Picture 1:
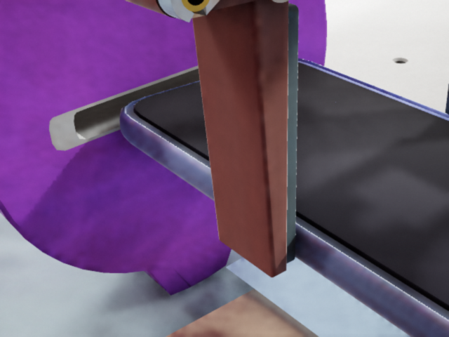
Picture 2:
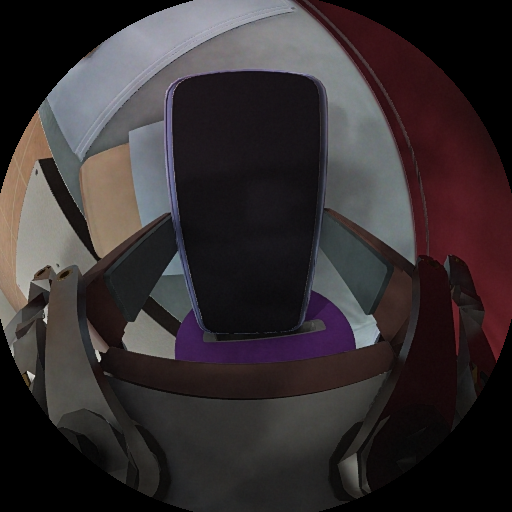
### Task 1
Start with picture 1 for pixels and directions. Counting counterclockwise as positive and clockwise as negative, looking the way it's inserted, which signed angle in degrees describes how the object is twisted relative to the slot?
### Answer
-3°

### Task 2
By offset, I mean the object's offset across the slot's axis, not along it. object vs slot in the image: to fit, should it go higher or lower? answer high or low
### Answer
low

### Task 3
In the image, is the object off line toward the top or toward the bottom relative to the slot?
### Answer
Toward the top

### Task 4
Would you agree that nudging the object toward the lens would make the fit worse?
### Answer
No

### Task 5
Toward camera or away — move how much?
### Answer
10.0 mm toward the camera.
